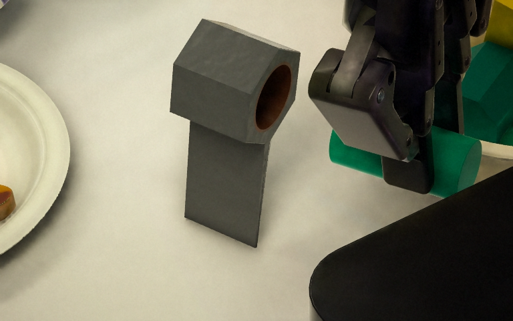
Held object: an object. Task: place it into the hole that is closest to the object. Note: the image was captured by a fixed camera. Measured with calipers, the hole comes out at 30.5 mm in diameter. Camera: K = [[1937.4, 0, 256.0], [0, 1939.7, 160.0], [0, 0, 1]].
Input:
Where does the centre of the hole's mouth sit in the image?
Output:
[273, 97]
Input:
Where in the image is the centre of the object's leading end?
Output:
[342, 131]
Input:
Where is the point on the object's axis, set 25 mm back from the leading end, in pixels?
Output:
[395, 148]
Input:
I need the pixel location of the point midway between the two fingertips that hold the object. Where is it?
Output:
[426, 161]
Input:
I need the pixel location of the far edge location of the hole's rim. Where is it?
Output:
[285, 102]
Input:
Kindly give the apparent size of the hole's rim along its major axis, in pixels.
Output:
69 px
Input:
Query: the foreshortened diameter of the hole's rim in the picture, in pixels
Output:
26 px
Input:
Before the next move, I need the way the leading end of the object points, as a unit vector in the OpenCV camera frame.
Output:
[-0.89, -0.29, 0.36]
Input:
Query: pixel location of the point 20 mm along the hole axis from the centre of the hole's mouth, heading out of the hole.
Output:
[312, 112]
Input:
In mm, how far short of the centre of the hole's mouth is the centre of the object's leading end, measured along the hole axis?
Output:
36 mm
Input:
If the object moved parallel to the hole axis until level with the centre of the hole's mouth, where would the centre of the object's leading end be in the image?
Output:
[271, 103]
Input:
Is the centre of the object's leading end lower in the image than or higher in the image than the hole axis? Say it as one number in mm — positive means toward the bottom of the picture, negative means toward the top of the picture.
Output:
3
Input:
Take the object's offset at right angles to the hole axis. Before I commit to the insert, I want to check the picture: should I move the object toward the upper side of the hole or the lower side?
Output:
Move it toward the upper side in the picture.
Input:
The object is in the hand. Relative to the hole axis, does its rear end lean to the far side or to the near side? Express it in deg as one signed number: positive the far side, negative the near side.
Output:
2
